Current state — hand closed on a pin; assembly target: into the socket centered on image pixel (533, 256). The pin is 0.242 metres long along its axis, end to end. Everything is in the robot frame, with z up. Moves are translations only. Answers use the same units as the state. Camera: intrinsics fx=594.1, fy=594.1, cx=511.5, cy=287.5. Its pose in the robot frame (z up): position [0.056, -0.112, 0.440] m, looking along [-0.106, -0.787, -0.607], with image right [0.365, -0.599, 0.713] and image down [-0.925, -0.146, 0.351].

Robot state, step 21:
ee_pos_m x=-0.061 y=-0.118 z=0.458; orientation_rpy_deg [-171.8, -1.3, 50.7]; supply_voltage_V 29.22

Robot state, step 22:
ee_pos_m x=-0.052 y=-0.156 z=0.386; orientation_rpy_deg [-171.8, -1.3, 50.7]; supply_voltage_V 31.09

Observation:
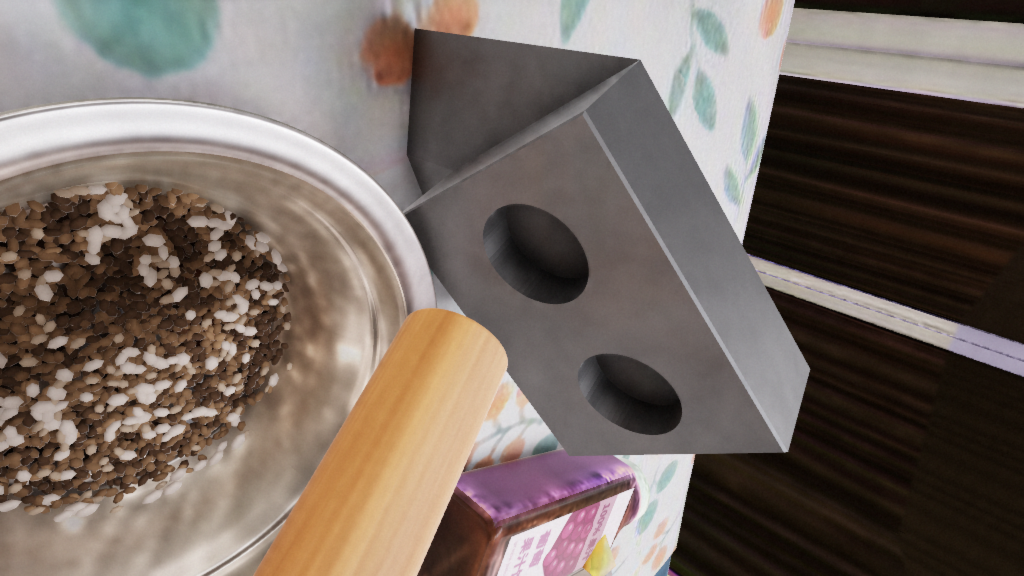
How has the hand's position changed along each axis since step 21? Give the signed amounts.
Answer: x=0.009 y=-0.038 z=-0.072
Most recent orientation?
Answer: [-171.8, -1.3, 50.7]
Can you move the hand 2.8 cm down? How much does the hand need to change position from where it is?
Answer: x=0.000 y=0.000 z=-0.028
